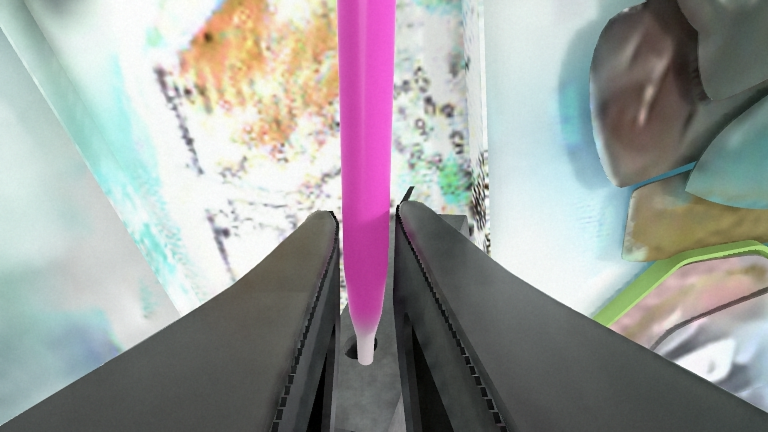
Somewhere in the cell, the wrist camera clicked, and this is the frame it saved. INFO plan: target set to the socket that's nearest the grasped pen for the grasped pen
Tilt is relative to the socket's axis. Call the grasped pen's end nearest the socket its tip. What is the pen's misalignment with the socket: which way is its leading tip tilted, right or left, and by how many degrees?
Left, 11 degrees
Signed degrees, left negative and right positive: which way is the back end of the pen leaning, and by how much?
+11°
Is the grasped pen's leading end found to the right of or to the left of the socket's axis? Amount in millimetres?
Right, 0.2 mm
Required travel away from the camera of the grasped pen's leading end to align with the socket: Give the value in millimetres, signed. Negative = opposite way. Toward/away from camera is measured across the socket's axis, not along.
6.8
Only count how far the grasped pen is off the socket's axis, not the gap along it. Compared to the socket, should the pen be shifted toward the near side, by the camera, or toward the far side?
Toward the far side, 6.8 mm.
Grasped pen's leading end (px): [365, 359]
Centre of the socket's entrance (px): [360, 345]
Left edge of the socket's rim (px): [343, 351]
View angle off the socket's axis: 45°
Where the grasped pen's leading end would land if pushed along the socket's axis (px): [368, 370]
